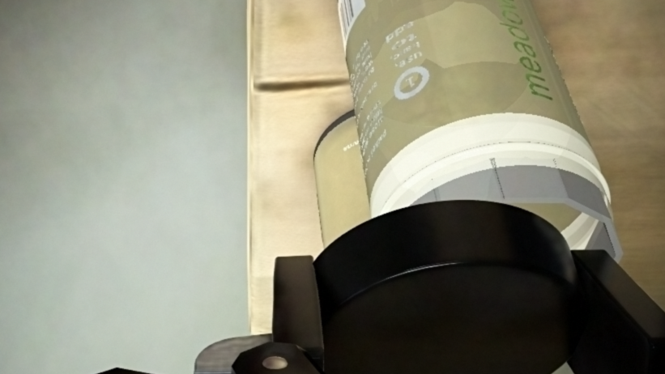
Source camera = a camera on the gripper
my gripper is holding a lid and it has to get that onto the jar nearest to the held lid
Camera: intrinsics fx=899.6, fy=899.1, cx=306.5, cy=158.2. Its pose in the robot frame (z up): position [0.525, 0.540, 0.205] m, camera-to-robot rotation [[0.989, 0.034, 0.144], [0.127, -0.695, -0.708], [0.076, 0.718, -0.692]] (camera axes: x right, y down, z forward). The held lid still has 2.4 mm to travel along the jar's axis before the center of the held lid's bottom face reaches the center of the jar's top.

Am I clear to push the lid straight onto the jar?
Not yet. Shift the lid 13 mm right and 4 mm to the far side. Then push it straight on.
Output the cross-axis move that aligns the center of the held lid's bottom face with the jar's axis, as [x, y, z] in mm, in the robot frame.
[13.8, 1.2, 0.0]
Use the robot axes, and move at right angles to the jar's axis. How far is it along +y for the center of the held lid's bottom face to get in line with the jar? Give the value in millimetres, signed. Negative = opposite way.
1
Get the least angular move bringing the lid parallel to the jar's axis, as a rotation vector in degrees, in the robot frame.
[-1, 0, 0]
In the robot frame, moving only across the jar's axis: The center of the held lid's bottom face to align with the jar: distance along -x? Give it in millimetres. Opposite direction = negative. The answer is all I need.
-14
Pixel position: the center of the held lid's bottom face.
(435, 286)
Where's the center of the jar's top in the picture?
(505, 273)
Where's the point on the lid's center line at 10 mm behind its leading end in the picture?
(445, 331)
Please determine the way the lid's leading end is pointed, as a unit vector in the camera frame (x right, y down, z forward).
[-0.07, -0.72, 0.69]
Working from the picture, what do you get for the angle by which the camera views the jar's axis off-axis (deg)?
56°
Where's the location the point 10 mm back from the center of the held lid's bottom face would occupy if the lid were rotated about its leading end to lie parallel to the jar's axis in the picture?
(445, 331)
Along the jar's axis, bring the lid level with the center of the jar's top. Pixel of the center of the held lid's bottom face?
(433, 275)
